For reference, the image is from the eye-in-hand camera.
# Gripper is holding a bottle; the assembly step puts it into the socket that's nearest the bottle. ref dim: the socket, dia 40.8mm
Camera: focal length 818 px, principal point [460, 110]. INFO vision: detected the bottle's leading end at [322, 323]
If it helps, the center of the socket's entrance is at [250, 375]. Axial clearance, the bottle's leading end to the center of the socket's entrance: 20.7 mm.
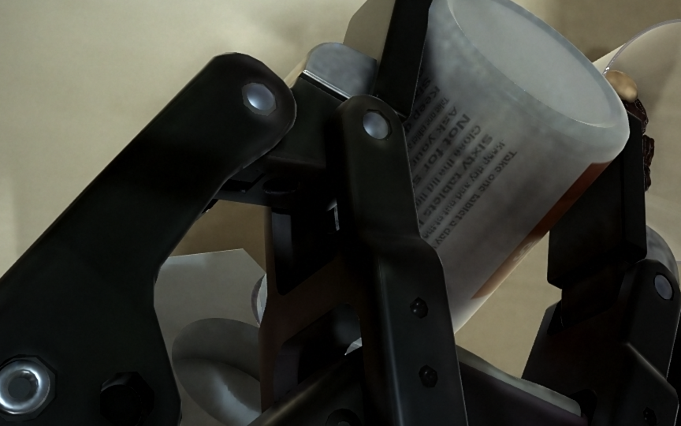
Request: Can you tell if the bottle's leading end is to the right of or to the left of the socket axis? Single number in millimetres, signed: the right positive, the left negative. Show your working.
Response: Leading end at [322, 323], socket at [250, 375]
Gap along the axis ≈ 20.7 mm
Pushed straight in, it lands at [280, 387]
Its miss has a component of 31.9 px to the right
Scale that way ≈ 4.06 px/mm
Offset = 31.9 / 4.06 = 7.9 mm
Final answer: 7.9
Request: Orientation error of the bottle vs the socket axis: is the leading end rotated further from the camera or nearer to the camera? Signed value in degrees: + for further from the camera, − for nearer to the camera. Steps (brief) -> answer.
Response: If it were straight, the bottle would be seen about 61° from end-on
It's seen about 49° from end-on
Its tail end leans 61 - 49 = 12° nearer to the camera, so its leading end points further from the camera
Final answer: 12
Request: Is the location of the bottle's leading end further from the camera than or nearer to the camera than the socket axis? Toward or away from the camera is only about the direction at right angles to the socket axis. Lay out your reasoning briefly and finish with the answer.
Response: Leading end at [322, 323], socket at [250, 375]
Gap along the axis ≈ 20.7 mm
Pushed straight in, it lands at [280, 387]
Its miss has a component of 5.6 px further from the camera
Scale that way ≈ 2.44 px/mm
Offset = 5.6 / 2.44 = 2.3 mm
Final answer: further
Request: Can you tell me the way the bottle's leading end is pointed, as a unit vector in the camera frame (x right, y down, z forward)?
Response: [-0.56, 0.72, 0.41]
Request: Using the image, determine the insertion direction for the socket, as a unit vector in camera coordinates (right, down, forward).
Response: [-0.54, 0.82, 0.20]
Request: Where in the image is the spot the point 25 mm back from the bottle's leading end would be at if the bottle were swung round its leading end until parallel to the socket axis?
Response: [375, 242]
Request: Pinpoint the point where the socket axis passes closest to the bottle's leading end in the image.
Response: [292, 310]
